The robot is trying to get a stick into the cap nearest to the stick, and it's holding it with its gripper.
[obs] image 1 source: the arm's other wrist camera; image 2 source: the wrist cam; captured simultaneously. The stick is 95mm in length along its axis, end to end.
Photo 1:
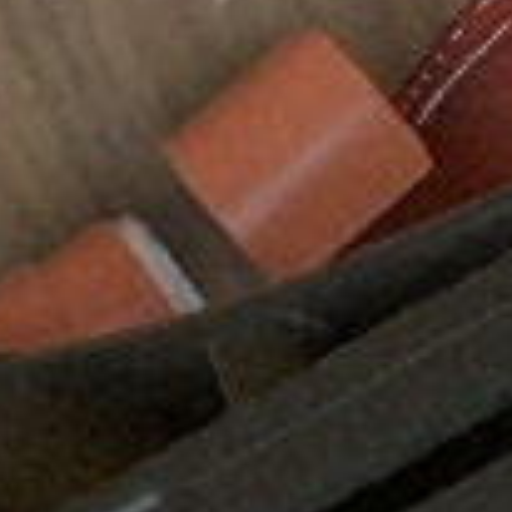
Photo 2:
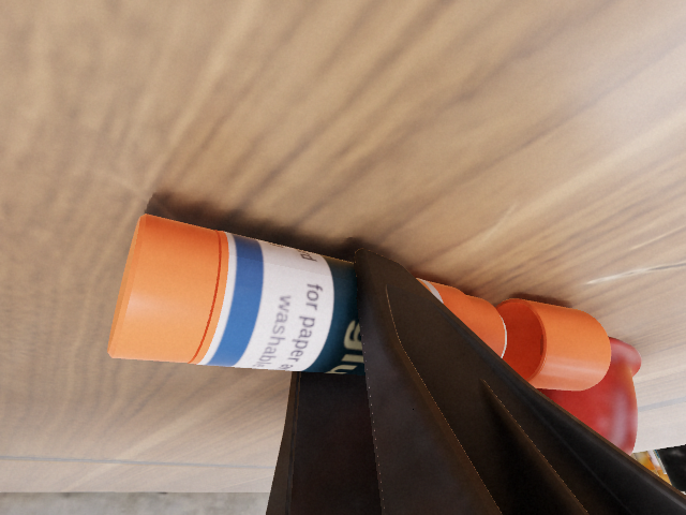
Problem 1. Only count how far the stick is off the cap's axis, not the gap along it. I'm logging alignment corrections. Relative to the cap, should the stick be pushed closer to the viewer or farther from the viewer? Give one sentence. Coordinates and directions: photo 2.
It should be pushed closer to the viewer.
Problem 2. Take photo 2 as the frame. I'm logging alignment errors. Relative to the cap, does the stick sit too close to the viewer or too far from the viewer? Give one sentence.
It sits too far from the viewer.
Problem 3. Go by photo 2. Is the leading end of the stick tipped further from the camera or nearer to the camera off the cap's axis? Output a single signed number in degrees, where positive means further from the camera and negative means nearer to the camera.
+11
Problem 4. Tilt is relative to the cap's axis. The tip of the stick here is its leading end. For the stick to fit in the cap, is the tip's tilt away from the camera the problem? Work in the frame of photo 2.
Yes
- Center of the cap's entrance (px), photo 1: (223, 219)
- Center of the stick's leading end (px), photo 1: (174, 271)
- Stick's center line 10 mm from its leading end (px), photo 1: (115, 315)
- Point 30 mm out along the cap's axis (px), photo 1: (57, 362)
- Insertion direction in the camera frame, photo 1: [0.75, -0.66, -0.05]
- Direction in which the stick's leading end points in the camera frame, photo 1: [0.81, -0.57, 0.11]
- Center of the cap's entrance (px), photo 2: (511, 341)
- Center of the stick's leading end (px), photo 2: (478, 337)
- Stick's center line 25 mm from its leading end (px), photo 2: (416, 327)
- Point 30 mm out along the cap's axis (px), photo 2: (426, 330)
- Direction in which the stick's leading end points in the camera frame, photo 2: [0.84, 0.21, 0.50]
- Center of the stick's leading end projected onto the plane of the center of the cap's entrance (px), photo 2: (504, 340)
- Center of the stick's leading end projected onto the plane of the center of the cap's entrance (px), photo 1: (229, 224)
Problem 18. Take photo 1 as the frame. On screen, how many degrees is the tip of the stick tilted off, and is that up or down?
5°, down
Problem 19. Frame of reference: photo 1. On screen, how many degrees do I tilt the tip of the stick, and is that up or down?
5°, up
